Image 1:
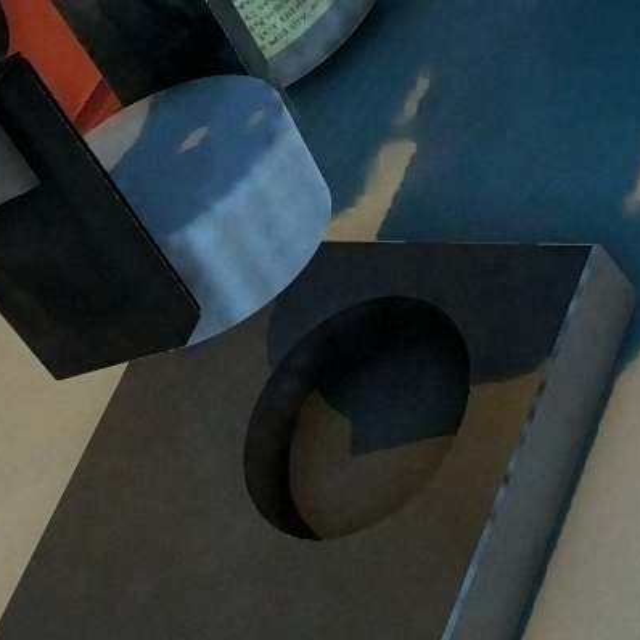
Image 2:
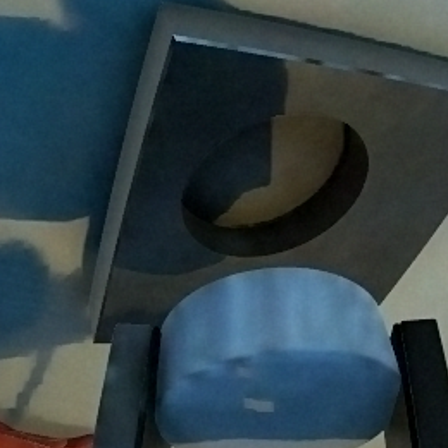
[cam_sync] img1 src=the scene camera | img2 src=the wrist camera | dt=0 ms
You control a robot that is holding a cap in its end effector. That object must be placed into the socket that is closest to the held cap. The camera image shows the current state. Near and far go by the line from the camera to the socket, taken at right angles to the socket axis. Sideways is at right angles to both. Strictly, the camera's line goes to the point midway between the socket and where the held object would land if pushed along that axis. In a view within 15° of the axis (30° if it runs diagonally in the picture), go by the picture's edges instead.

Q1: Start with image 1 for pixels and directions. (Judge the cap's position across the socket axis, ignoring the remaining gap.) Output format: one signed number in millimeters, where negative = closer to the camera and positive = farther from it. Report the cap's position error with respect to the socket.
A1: 11.6
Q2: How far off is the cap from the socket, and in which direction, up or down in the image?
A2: 4.2 mm up
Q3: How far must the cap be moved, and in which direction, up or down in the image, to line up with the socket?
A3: 4.2 mm down
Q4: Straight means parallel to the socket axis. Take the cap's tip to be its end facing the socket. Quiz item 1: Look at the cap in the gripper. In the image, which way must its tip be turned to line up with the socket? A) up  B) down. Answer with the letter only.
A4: A
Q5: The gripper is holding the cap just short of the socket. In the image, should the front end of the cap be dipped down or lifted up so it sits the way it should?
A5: up
